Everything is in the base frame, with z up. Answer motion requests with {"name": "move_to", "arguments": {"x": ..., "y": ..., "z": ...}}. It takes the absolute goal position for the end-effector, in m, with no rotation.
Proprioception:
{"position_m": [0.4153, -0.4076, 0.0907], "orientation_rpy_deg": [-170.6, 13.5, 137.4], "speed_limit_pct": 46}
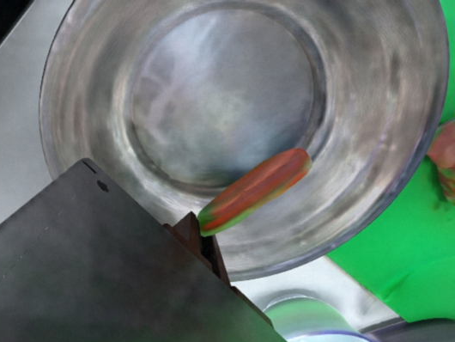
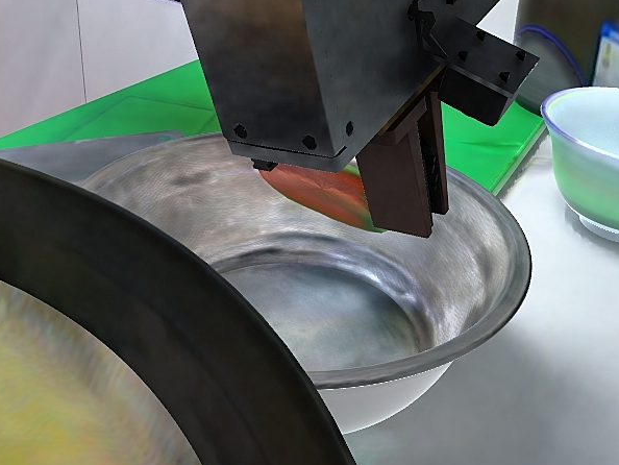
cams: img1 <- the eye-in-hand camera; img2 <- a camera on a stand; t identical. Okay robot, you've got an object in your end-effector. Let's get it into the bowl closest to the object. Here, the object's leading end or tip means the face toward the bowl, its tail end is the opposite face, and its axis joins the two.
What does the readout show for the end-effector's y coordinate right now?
-0.4076
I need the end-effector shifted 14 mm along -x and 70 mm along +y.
{"name": "move_to", "arguments": {"x": 0.4013, "y": -0.3376, "z": 0.0907}}
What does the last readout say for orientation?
[-170.6, 13.5, 137.4]
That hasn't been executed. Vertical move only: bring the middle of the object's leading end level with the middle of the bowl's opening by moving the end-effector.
{"name": "move_to", "arguments": {"x": 0.4153, "y": -0.4076, "z": 0.0866}}
